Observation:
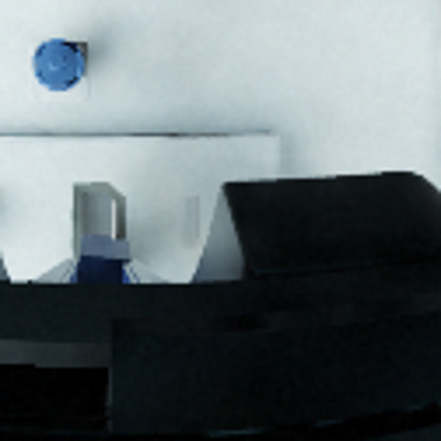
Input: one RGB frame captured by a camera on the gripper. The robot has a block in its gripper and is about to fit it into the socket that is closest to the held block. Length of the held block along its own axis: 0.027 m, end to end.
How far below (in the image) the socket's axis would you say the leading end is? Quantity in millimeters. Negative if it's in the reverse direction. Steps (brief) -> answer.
Leading end at (100, 264), socket at (98, 222)
Gap along the axis ≈ 11.9 mm
Pushed straight in, it lands at (97, 254)
Its miss has a component of 31.5 px down in the image
Scale that way ≈ 3.32 px/mm
Offset = 31.5 / 3.32 = 9.5 mm
Final answer: 9.5

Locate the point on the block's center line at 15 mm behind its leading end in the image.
(100, 282)

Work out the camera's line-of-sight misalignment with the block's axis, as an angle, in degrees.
18°

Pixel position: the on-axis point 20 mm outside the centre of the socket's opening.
(103, 236)

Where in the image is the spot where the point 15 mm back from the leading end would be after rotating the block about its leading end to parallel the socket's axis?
(104, 278)

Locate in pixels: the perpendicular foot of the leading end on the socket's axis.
(101, 230)
